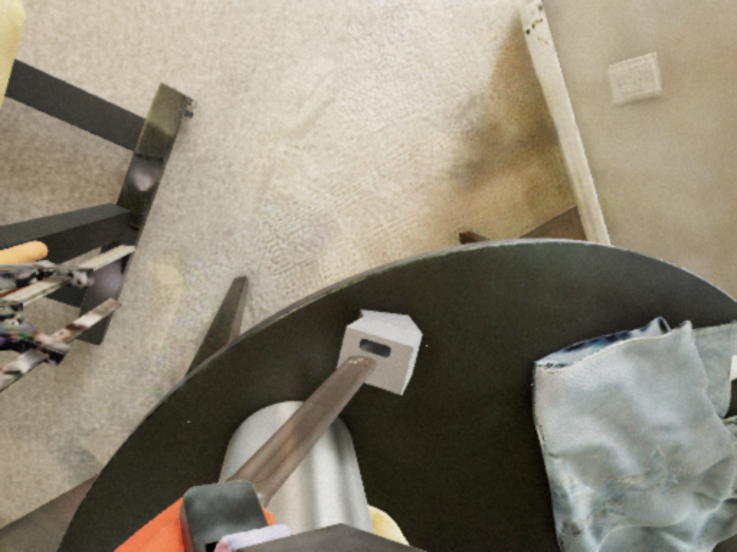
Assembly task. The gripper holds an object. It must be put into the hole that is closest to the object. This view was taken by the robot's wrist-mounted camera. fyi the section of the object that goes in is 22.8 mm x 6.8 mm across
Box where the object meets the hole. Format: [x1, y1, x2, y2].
[300, 270, 450, 420]
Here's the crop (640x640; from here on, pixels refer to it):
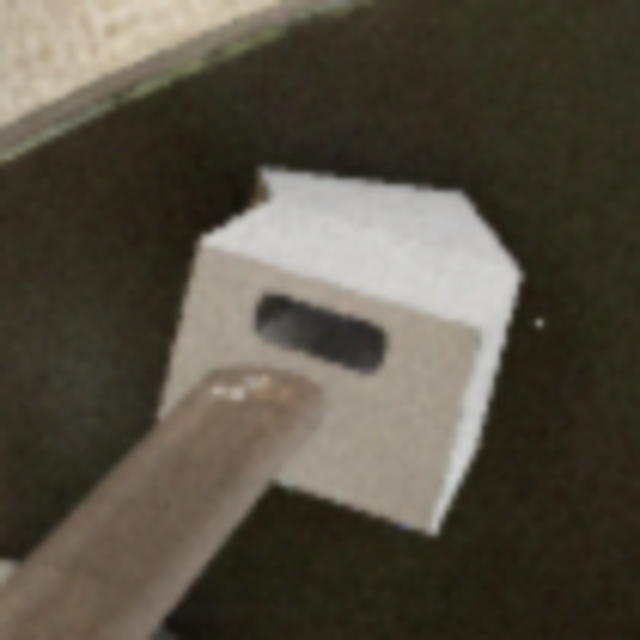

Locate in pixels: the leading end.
[278, 383]

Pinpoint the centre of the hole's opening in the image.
[319, 333]

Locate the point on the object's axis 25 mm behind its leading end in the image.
[239, 425]

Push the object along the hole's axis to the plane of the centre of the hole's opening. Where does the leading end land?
[281, 380]

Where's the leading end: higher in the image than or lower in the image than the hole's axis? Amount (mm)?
lower, 9 mm

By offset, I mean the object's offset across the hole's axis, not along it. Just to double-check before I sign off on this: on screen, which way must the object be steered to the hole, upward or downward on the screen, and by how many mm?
Upward, 9 mm

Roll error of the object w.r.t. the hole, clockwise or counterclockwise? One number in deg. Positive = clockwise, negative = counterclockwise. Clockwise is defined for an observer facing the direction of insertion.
-8

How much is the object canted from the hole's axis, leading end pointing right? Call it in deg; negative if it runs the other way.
-1

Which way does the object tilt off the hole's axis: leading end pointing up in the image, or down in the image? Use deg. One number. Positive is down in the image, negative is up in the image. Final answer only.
-1
